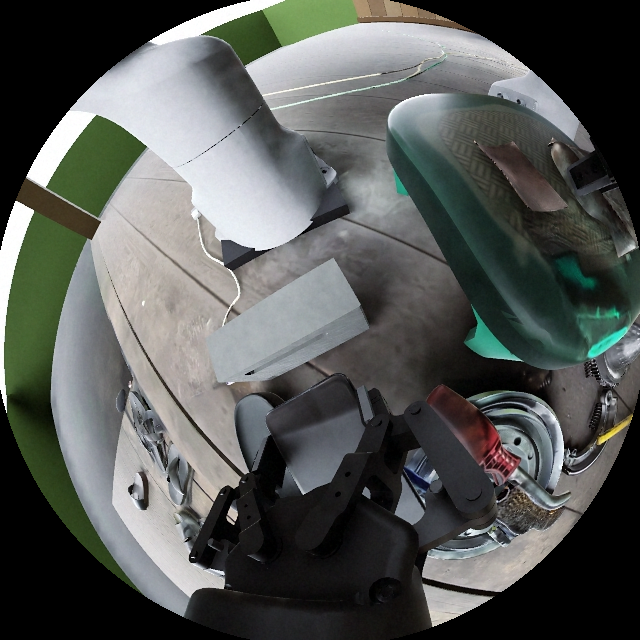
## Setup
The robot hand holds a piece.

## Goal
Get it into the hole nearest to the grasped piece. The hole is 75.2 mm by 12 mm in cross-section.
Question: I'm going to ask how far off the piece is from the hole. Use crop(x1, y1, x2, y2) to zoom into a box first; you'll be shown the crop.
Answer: crop(230, 250, 460, 480)
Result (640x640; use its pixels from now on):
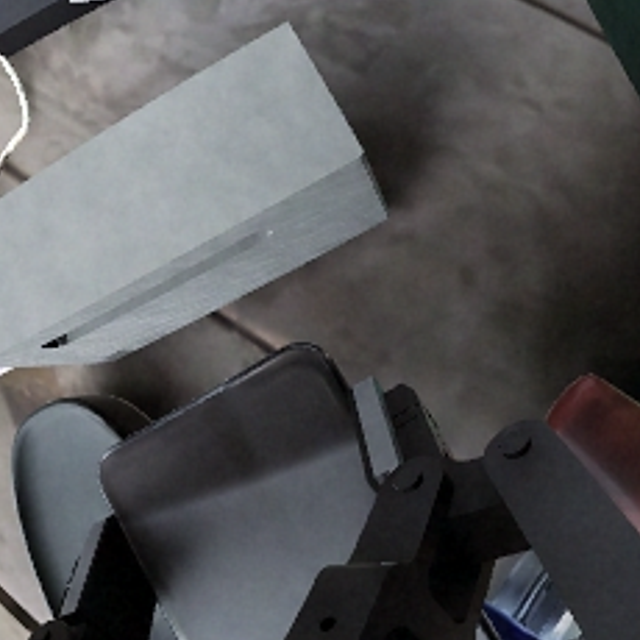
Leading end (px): (195, 400)
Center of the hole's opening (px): (150, 295)
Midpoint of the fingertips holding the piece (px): (246, 482)
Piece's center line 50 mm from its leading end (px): (289, 574)
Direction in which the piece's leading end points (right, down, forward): [-0.47, -0.78, 0.41]
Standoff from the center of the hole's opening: 31.7 mm
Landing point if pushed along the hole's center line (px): (147, 289)
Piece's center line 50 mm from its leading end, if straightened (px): (278, 574)
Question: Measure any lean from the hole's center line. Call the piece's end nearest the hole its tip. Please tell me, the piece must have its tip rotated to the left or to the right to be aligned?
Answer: To the right.
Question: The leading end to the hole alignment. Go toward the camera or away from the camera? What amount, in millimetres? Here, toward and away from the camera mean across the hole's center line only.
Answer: Hard to tell from this view: somewhere between 5.0 mm away and 19.0 mm away. I'd look again from closer, or from another side.
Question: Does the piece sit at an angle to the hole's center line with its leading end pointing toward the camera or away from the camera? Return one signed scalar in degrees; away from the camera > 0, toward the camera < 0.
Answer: 7
